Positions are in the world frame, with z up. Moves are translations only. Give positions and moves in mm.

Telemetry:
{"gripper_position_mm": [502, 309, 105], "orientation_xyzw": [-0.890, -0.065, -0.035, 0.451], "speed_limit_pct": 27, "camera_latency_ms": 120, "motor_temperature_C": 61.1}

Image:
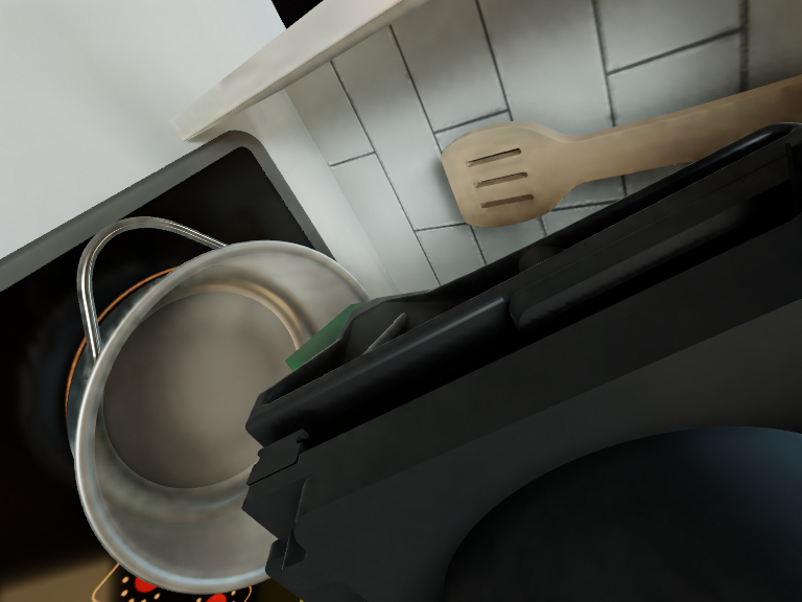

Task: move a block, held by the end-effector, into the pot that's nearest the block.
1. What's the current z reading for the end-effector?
105 mm
